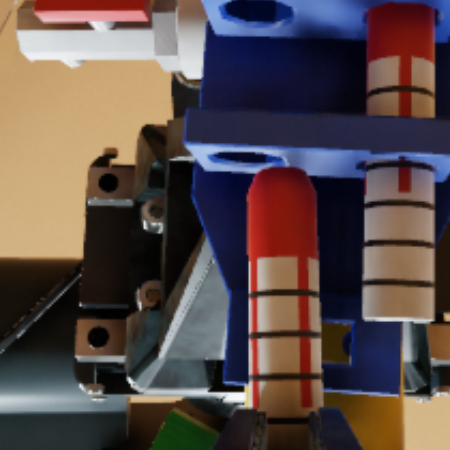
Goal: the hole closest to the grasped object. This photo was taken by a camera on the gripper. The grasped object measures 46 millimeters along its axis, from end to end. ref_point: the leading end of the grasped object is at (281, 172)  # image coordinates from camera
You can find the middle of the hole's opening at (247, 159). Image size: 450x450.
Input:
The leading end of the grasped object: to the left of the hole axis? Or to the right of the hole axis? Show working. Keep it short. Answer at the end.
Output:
Leading end at (281, 172), hole at (247, 159)
Gap along the axis ≈ 1.9 mm
Pushed straight in, it lands at (282, 158)
Its miss has a component of 34.0 px right
Scale that way ≈ 7.45 px/mm
Offset = 34.0 / 7.45 = 4.6 mm
Answer: right
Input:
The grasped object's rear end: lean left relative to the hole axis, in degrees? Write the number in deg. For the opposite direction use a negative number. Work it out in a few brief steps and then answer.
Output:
Leading end at (281, 172)
30 mm back along its center line: (286, 407)
If it were straight, that would be at (270, 406)
The difference has a component of 15.5 px right
At about 8.03 px/mm, that's 15.5 / 8.03 = 1.9 mm
Its rear end leans asin(1.9 / 30) = 4° that way, so its leading end points left
Answer: -4
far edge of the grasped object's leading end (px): (280, 179)
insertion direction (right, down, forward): [0.05, -0.98, 0.18]
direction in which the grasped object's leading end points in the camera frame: [-0.01, -0.97, 0.26]
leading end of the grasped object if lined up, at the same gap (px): (247, 173)
